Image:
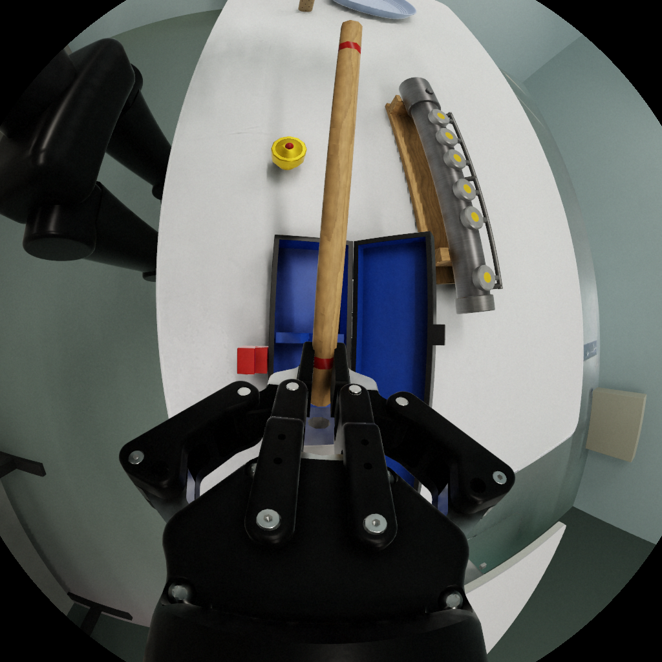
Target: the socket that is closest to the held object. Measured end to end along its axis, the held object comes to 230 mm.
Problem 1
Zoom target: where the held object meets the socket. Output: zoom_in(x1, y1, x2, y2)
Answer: zoom_in(260, 310, 400, 450)
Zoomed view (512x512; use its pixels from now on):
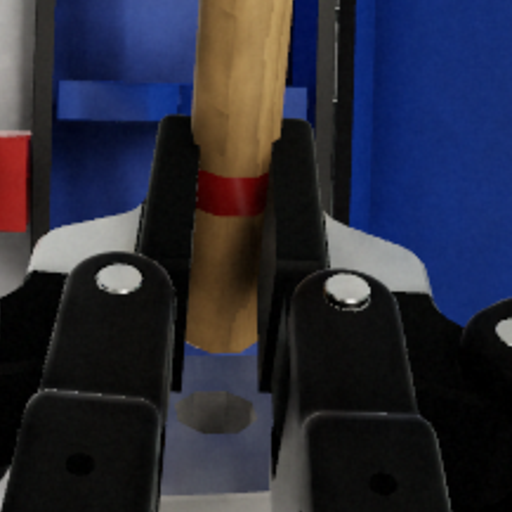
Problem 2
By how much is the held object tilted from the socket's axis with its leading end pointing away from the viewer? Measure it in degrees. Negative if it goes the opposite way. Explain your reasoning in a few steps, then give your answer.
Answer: If it were straight, the held object would be seen about 62° from end-on
It's seen about 59° from end-on
Its rear end leans 62 - 59 = 3° toward the viewer, so its leading end points away from the viewer
Answer: 3
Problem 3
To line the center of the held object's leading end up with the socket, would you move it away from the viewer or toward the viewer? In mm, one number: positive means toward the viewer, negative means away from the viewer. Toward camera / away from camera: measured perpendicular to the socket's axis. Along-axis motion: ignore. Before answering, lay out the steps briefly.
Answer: Leading end at [219, 335], socket at [215, 411]
Gap along the axis ≈ 16.8 mm
Pushed straight in, it lands at [214, 425]
Its miss has a component of 13.7 px toward the viewer
Scale that way ≈ 3.27 px/mm
Offset = 13.7 / 3.27 = 4.2 mm
Answer: -4.2
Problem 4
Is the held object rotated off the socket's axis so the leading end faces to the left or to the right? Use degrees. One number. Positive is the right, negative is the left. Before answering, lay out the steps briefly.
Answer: Leading end at [219, 335]
30 mm back along its center line: [233, 154]
If it were straight, that would be at [231, 149]
The difference has a component of 2.3 px to the right
At about 6.98 px/mm, that's 2.3 / 6.98 = 0.3 mm
Its rear end leans asin(0.3 / 30) = 1° that way, so its leading end points to the left
Answer: -1
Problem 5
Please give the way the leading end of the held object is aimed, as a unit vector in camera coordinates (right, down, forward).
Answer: [-0.08, 0.96, 0.28]
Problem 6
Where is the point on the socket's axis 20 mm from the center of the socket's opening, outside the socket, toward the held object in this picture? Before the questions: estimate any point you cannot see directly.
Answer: [222, 304]
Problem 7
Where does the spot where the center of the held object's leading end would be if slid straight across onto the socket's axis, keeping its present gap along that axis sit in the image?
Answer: [221, 322]
